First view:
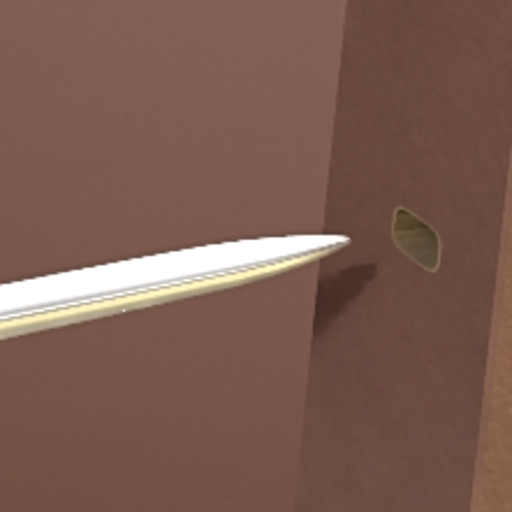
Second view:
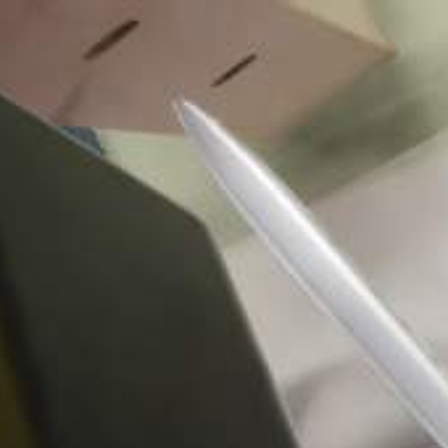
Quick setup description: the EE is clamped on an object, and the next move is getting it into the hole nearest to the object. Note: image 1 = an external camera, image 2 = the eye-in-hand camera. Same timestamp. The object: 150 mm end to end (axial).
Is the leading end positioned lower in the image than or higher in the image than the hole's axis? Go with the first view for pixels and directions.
Higher
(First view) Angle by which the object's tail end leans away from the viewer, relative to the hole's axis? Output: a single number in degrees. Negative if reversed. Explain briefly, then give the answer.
If it were straight, the object would be seen about 60° from end-on
It's seen about 53° from end-on
Its tail end leans 60 - 53 = 7° toward the viewer, so its leading end points away from the viewer
=> -7
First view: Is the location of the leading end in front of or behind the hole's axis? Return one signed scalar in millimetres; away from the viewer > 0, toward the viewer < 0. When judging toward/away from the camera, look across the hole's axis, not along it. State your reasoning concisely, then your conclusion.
The first view: leading end at [347, 239], hole at [416, 239]
The second view: leading end at [174, 97], hole at [110, 40]
Let g be the gap along the axis, d the offset away from the first view's camera, and s the offset downward in the first view
s ≈ -0.6 mm
In the first view it looks 5.1 mm out along the axis: 0.86 g + 0.51 d = 5.1
In the second view it looks 2.0 mm across the axis (right is positive): -0.75 d + 0.66 s = 2.0
Solving: g = 7.8 mm, d = -3.2 mm
=> -3.2
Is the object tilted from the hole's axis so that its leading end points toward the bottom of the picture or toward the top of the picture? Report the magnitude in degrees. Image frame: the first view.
Up, 4°
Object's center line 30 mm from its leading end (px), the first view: [25, 307]
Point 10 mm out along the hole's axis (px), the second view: [173, 133]
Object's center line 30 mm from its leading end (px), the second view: [386, 342]
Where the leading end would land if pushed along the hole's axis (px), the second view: [123, 21]
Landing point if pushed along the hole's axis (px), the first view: [437, 227]
